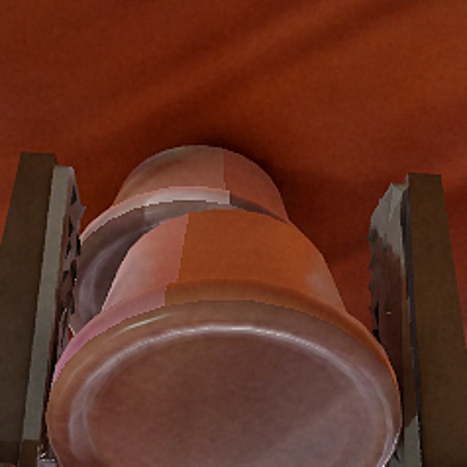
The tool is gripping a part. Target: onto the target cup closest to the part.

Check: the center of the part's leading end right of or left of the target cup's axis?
Right
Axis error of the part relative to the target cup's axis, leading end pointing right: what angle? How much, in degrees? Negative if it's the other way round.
-1
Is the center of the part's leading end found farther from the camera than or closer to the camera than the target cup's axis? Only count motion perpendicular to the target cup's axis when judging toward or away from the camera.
Closer
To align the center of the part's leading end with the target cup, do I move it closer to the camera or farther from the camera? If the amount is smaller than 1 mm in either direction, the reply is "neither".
Farther
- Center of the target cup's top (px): (193, 311)
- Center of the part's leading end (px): (223, 292)
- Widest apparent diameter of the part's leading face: 216 px
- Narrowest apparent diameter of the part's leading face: 164 px
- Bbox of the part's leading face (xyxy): [115, 204, 331, 368]
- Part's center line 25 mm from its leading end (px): (224, 434)
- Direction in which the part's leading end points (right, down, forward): [0.00, -0.61, 0.79]
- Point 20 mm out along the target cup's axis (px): (186, 411)
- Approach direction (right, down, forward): [0.01, -0.62, 0.78]
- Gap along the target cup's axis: 8 mm
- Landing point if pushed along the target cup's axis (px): (224, 256)
